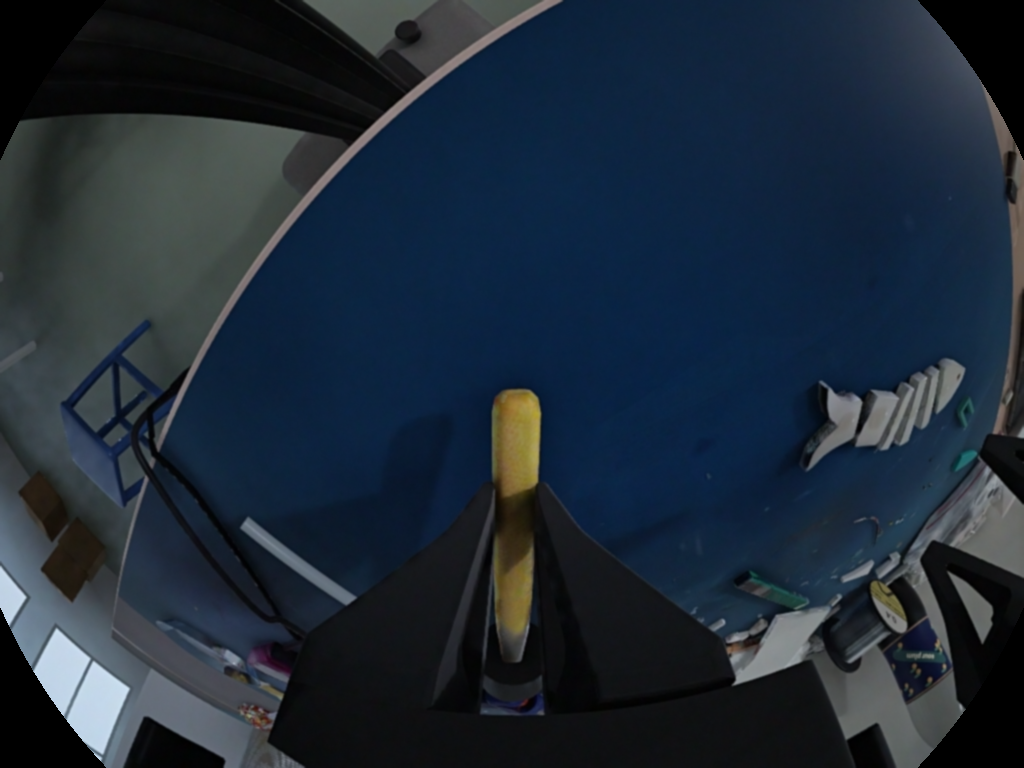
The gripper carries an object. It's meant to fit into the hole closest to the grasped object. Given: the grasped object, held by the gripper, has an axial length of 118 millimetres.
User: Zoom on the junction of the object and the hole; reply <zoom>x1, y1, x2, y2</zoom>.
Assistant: <zoom>470, 610, 570, 710</zoom>
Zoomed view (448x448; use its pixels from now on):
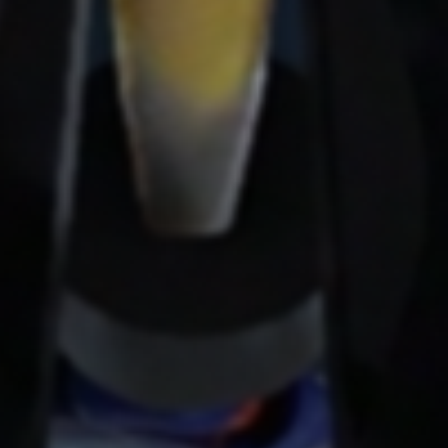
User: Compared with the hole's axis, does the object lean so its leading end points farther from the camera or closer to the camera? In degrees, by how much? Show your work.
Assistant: If it were straight, the object would be seen about 21° from end-on
It's seen about 33° from end-on
Its rear end leans 33 - 21 = 12° farther from the camera, so its leading end points closer to the camera
Final answer: 12° closer
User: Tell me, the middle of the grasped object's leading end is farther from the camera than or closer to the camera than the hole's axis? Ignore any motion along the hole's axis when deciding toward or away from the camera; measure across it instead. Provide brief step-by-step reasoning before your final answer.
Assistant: Leading end at (188, 219), hole at (195, 183)
Gap along the axis ≈ 1.6 mm
Pushed straight in, it lands at (188, 224)
Its miss has a component of 41.7 px closer to the camera
Scale that way ≈ 9.01 px/mm
Offset = 41.7 / 9.01 = 4.6 mm
Final answer: Closer
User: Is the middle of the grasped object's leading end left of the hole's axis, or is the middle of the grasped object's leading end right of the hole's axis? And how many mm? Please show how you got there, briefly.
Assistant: Leading end at (188, 219), hole at (195, 183)
Gap along the axis ≈ 1.6 mm
Pushed straight in, it lands at (188, 224)
Its miss has a component of 6.3 px left
Scale that way ≈ 10.52 px/mm
Offset = 6.3 / 10.52 = 0.6 mm
Final answer: 0.6 mm left
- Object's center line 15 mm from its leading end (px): (189, 132)
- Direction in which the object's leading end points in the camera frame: [-0.01, 0.96, 0.27]
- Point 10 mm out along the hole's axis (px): (195, 145)
